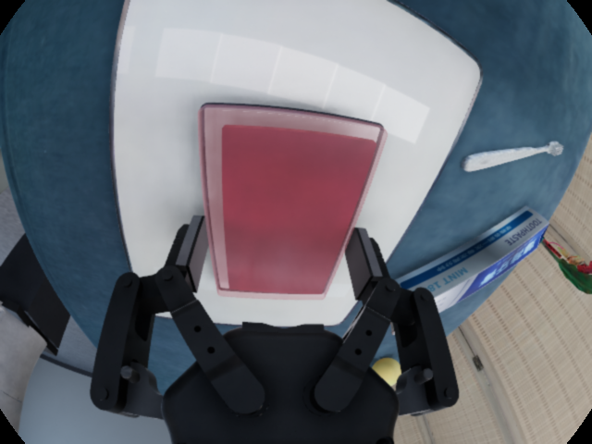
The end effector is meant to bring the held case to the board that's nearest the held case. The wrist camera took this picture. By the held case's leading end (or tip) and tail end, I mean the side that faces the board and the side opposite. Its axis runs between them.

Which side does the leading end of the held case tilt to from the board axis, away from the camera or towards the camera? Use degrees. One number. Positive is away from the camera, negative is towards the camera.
-2
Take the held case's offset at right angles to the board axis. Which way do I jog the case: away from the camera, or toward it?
away
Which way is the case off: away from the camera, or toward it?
toward
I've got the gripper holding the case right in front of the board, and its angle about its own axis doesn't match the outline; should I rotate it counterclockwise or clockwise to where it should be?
Rotate it 8° clockwise.
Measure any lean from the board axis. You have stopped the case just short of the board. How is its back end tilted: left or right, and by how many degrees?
Left, 6°
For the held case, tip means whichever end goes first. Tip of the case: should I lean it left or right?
Left.
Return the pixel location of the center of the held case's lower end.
[279, 227]
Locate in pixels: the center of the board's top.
[277, 212]
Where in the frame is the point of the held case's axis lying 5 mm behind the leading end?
[279, 233]
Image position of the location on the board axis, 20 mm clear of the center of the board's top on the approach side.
[281, 232]
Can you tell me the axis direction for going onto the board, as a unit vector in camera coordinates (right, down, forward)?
[-0.16, -0.60, 0.79]
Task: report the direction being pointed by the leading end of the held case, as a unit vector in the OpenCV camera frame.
[-0.06, -0.64, 0.77]
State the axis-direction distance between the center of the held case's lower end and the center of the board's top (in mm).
17.1 mm
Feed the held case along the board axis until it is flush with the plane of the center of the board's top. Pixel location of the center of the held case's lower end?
[277, 211]
